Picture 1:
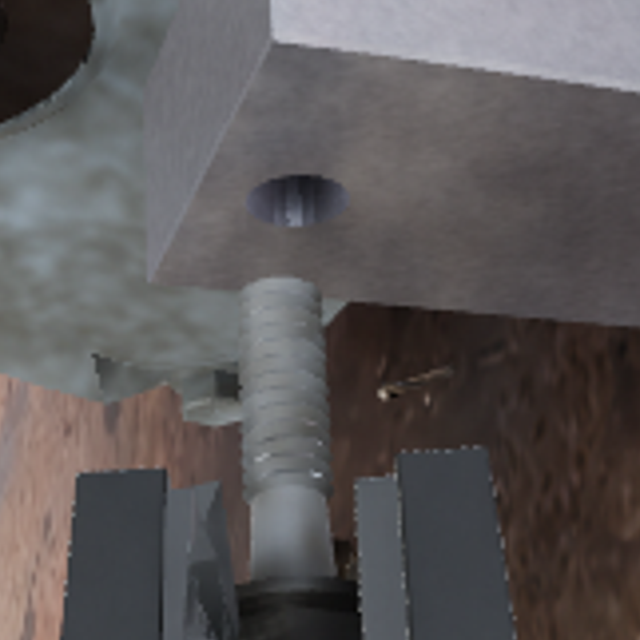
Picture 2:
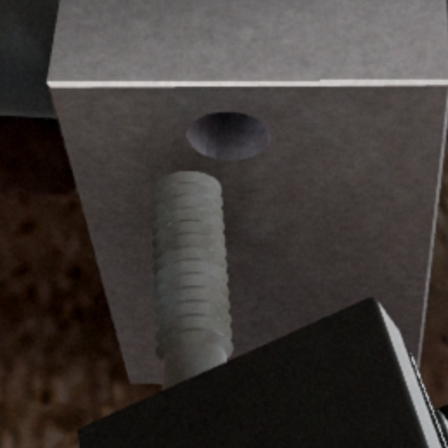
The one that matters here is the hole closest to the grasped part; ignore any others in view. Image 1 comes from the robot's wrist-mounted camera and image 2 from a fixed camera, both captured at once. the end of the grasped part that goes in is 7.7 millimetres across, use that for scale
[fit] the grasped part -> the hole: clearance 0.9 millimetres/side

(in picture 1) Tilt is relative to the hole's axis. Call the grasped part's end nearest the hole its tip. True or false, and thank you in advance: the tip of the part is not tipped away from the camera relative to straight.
False
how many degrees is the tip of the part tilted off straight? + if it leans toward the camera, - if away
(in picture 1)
-6°
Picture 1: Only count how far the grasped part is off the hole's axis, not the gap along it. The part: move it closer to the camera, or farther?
Closer
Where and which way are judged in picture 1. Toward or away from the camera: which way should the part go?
Toward the camera
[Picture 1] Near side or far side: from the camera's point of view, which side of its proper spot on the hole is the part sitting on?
Far side
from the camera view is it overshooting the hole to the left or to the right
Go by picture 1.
to the left
